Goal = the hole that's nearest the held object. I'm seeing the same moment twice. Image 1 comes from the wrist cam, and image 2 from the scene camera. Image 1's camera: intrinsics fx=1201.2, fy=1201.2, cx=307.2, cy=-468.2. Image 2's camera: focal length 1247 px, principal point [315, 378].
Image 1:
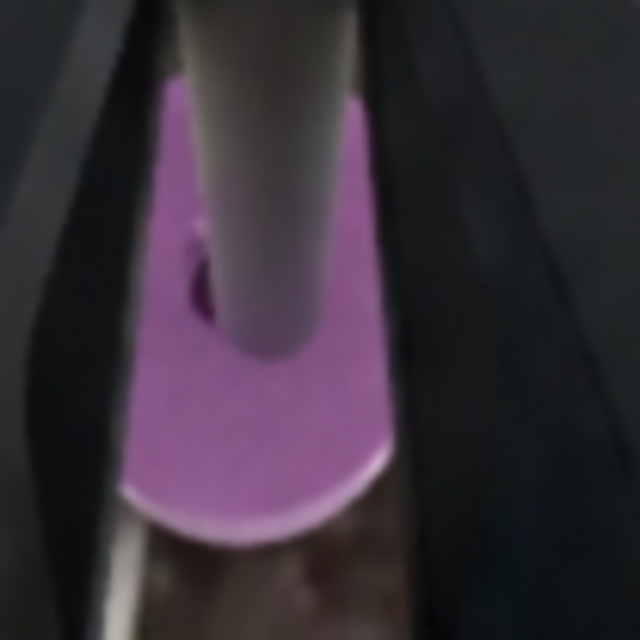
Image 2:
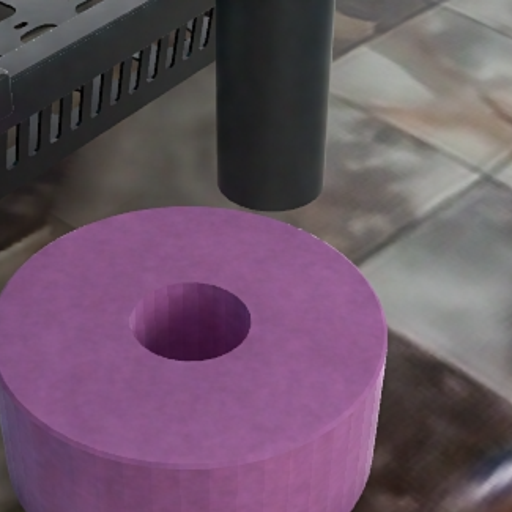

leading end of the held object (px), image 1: [270, 294]
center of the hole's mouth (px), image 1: [242, 263]
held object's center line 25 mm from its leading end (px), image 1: [269, 242]
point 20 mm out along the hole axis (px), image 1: [240, 229]
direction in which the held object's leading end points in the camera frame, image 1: [-0.02, 0.73, 0.69]
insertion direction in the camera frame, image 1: [-0.02, 0.71, 0.70]
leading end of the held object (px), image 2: [270, 180]
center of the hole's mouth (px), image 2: [190, 320]
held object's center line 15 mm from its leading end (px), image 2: [272, 99]
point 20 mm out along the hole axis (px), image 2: [190, 232]
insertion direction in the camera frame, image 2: [-0.06, 0.72, 0.69]
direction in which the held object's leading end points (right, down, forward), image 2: [-0.05, 0.73, 0.68]
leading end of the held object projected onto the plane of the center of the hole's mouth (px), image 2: [263, 334]
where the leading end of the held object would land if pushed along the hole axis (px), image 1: [271, 346]
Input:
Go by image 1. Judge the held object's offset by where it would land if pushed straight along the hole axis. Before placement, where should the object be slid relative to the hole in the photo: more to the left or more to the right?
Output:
It should be slid more to the left.
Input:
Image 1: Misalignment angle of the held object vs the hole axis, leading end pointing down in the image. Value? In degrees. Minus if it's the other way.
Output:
1.0
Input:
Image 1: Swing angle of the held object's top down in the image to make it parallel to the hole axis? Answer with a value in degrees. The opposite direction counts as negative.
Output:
1.0
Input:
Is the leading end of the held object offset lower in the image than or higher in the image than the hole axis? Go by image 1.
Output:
lower
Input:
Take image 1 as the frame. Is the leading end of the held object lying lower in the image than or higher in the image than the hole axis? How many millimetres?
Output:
lower, 12.7 mm
